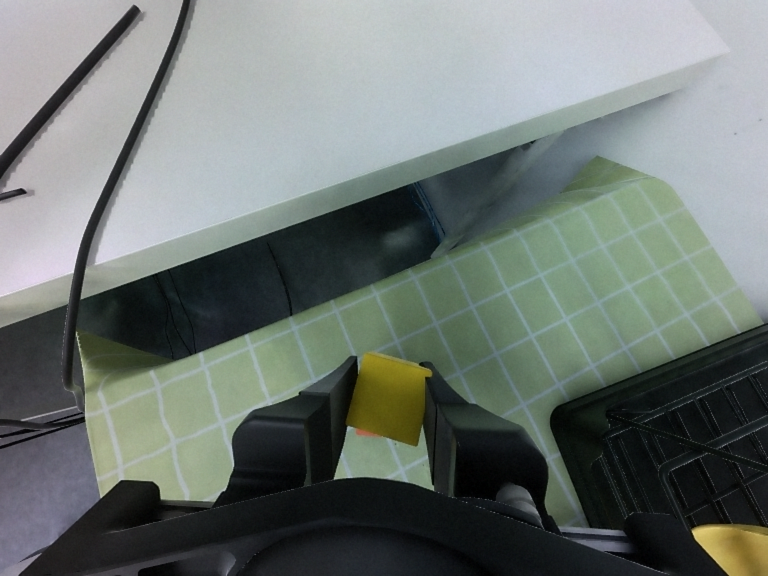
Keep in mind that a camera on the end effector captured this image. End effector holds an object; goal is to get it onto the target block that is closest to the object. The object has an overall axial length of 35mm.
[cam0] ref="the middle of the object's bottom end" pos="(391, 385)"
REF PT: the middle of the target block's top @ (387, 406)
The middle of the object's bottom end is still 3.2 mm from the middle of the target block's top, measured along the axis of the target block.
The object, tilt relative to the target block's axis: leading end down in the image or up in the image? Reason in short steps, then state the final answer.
Leading end at (391, 385)
30 mm back along its center line: (389, 395)
If it were straight, that would be at (396, 398)
The difference has a component of 2.3 px up in the image
At about 2.19 px/mm, that's 2.3 / 2.19 = 1.1 mm
Its tail end leans asin(1.1 / 30) = 2° that way, so its leading end points down in the image
Final answer: down
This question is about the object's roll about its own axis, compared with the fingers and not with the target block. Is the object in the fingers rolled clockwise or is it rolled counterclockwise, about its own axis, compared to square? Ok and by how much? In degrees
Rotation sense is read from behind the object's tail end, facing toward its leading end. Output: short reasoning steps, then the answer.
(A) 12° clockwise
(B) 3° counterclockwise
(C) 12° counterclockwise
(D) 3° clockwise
Across its leading end, its midline runs from (364, 378) to (419, 393)
Square in the fingers, that would run from (363, 384) to (419, 387)
So it's rolled about 12° clockwise
Final answer: A
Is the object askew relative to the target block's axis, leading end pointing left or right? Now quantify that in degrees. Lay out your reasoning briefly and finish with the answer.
Leading end at (391, 385)
30 mm back along its center line: (389, 395)
If it were straight, that would be at (396, 398)
The difference has a component of 7.1 px left
At about 2.04 px/mm, that's 7.1 / 2.04 = 3.5 mm
Its tail end leans asin(3.5 / 30) = 7° that way, so its leading end points right
Final answer: 7° right
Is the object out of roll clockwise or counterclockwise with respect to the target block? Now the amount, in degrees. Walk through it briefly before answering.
Across its leading end, its midline runs from (364, 378) to (419, 393)
Matched to the target block, that would run from (363, 382) to (419, 389)
So it's rolled about 9° clockwise
Final answer: 9° clockwise
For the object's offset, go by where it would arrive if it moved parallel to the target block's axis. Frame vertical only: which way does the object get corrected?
Toward the bottom
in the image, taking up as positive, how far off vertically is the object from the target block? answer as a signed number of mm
+12.2 mm
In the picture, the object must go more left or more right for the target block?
More left
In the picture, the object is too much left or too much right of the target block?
Too much right
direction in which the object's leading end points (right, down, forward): [0.05, 0.23, 0.97]
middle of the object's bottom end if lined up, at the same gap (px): (387, 407)
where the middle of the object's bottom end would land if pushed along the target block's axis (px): (390, 384)
